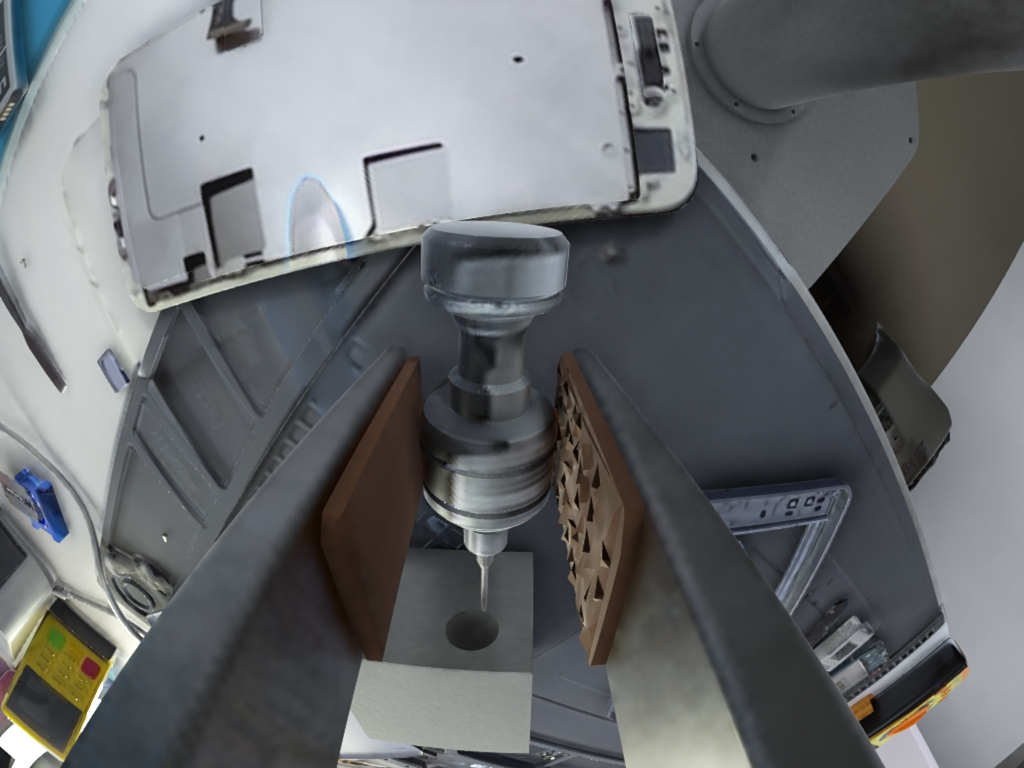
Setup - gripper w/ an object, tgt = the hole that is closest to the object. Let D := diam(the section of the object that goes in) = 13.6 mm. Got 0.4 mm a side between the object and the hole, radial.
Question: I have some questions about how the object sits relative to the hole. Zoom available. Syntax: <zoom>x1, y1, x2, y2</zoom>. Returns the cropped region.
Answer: <zoom>320, 460, 610, 750</zoom>
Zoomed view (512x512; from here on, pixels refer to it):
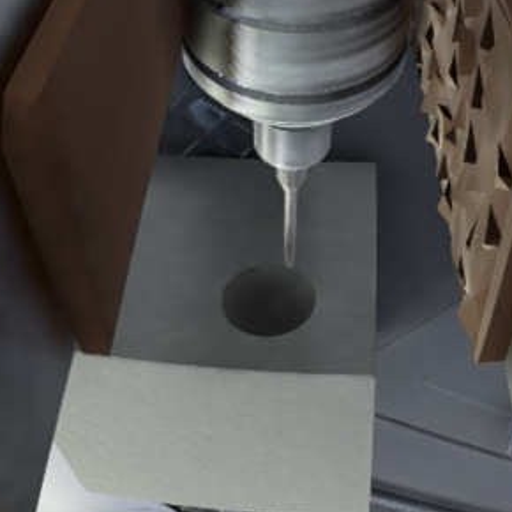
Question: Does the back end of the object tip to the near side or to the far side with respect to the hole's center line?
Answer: near side
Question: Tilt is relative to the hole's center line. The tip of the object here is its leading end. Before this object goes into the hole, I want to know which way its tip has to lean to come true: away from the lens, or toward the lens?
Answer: Toward the lens
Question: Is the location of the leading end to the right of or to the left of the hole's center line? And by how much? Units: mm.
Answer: 4 mm right
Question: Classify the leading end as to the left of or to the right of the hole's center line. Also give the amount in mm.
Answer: 4 mm right
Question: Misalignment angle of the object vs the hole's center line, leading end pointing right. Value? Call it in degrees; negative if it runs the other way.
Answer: -3
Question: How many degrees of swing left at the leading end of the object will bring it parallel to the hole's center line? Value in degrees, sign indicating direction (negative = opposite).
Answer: -3
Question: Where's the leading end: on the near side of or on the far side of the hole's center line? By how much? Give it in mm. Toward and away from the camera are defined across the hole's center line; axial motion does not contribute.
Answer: 1 mm to the far side
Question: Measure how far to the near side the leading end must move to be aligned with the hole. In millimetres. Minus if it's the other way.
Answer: 1
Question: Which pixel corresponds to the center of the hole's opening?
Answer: [268, 299]
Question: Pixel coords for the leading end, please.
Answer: [289, 266]
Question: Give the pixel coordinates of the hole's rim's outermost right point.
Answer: [315, 294]
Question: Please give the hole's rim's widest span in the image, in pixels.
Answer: 95
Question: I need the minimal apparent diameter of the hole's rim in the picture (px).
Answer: 72
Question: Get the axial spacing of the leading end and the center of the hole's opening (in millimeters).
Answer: 6
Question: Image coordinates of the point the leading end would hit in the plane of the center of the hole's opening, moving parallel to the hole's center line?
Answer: [291, 291]
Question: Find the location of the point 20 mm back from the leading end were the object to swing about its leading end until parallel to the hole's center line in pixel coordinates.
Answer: [281, 173]
